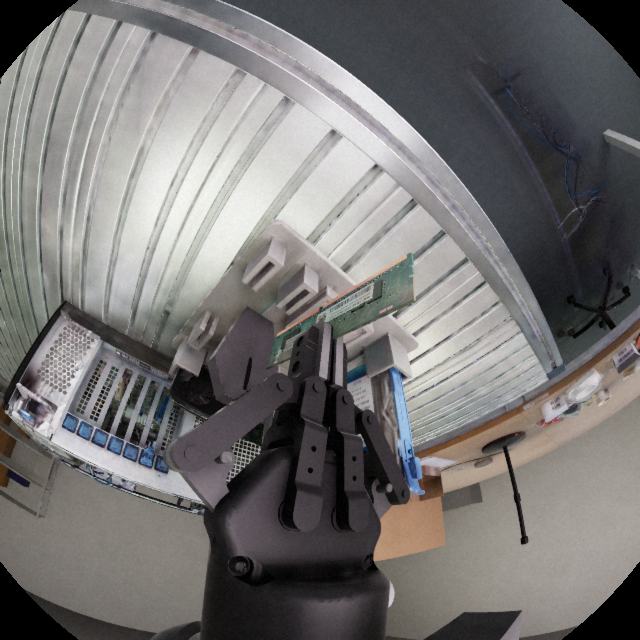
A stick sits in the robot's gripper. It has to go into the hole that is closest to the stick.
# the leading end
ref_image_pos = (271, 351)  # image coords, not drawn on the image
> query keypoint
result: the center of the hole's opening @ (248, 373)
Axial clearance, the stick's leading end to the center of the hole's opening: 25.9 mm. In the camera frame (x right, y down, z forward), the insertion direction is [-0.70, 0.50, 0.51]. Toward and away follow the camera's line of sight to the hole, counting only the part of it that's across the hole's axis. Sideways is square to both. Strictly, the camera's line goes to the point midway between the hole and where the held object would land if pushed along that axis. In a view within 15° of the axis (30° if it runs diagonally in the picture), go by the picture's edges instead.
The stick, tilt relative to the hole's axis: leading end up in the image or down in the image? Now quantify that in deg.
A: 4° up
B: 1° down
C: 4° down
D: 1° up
A

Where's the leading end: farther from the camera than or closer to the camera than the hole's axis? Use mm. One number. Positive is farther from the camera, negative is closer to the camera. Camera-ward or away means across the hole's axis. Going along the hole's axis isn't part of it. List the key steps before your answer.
Leading end at (271, 351), hole at (248, 373)
Gap along the axis ≈ 25.9 mm
Pushed straight in, it lands at (253, 364)
Its miss has a component of 9.2 px farther from the camera
Scale that way ≈ 0.88 px/mm
Offset = 9.2 / 0.88 = 10.5 mm
Final answer: 10.5

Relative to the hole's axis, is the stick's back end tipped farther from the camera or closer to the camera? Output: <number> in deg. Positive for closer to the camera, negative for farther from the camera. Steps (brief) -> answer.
If it were straight, the stick would be seen about 47° from end-on
It's seen about 32° from end-on
Its back end leans 47 - 32 = 15° closer to the camera, so its leading end points farther from the camera
Final answer: 15

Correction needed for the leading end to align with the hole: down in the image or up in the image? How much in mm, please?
3.1 mm down

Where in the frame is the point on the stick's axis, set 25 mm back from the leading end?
(287, 342)

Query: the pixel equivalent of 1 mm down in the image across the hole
1.2
